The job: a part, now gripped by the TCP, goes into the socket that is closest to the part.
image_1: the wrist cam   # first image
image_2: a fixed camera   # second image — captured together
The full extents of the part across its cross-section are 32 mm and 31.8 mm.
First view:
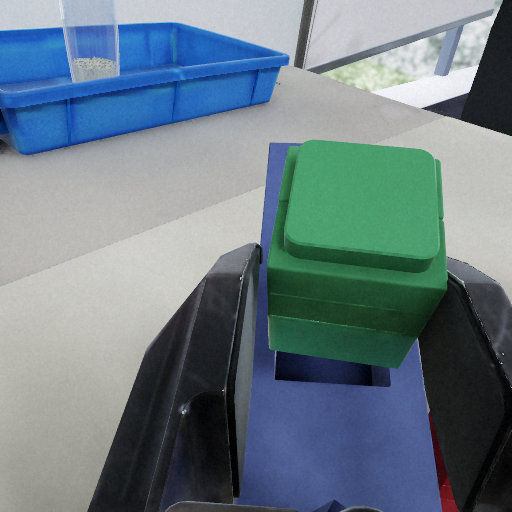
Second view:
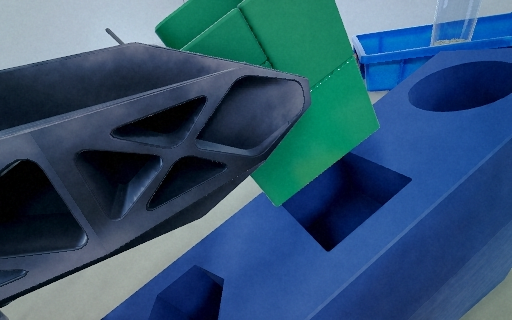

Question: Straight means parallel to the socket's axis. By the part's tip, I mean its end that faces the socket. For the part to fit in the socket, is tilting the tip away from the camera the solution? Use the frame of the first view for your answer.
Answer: No
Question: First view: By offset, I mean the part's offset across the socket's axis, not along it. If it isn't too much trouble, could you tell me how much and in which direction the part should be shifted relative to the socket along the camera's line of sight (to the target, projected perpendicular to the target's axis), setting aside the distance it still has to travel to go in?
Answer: 4 mm away from the camera
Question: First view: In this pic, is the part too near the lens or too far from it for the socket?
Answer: Too near
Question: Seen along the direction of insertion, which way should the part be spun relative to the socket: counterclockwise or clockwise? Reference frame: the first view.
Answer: It should be spun counterclockwise.
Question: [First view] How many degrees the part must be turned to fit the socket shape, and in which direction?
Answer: 5° counterclockwise
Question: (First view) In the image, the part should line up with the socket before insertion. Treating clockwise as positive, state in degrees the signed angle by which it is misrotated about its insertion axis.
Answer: +5°
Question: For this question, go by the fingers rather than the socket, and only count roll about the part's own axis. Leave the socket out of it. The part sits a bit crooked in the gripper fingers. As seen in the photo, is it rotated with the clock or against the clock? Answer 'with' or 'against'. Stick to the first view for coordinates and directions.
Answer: with
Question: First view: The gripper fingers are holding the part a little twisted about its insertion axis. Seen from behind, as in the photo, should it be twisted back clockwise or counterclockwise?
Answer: Counterclockwise
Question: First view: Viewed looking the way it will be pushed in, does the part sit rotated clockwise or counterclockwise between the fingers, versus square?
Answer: clockwise
